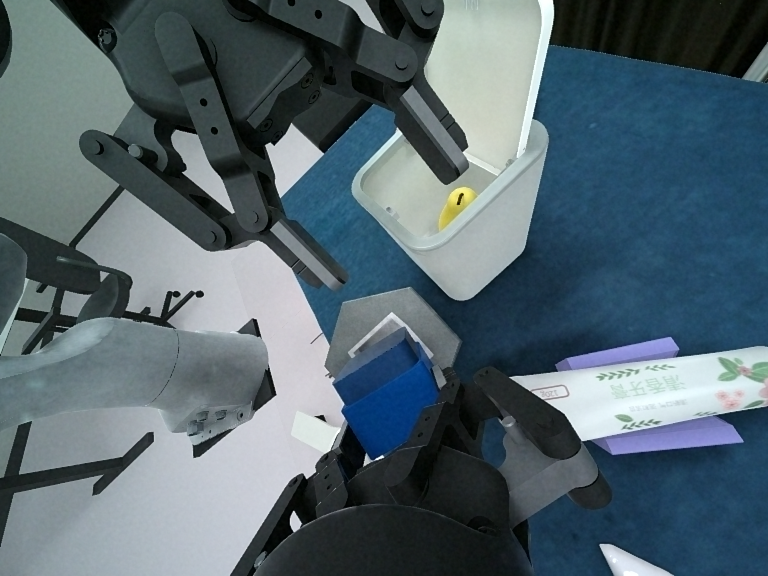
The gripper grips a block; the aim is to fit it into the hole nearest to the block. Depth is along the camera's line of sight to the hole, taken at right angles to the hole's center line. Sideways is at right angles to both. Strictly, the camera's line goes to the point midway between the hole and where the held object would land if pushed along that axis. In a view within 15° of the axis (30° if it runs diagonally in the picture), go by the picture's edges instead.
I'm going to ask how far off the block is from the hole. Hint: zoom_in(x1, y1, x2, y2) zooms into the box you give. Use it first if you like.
zoom_in(340, 280, 500, 440)
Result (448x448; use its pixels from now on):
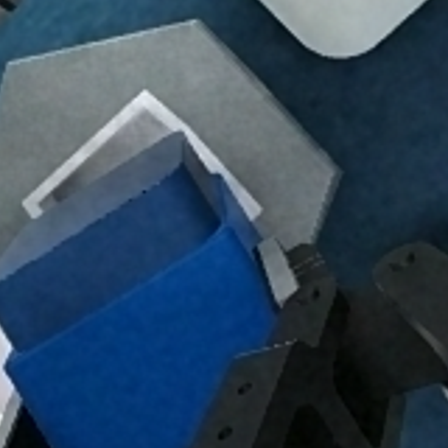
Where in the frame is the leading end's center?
[150, 249]
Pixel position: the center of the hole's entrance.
[136, 208]
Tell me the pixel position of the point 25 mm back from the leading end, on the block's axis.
[146, 278]
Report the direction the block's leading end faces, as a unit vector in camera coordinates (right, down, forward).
[0.08, -0.01, 1.00]
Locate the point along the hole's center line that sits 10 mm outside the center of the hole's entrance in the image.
[133, 215]
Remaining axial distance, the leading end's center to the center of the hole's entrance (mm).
Can't tell exactly at this size: roughly 55 to 86 mm. A closer look would settle it.
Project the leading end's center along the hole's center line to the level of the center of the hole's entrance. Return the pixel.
[170, 195]
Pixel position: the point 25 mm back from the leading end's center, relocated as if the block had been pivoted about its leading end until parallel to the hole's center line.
[138, 279]
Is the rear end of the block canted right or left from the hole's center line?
right
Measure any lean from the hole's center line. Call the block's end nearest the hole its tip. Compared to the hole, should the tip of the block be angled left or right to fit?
Right.
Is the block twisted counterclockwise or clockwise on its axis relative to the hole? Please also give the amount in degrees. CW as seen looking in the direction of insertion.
10° clockwise
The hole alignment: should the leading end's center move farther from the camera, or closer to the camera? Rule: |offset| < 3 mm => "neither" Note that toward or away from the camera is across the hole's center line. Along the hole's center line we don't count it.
farther
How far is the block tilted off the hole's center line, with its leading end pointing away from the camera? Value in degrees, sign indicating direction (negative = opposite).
3
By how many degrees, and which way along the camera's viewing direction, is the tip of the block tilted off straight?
3° away from the camera
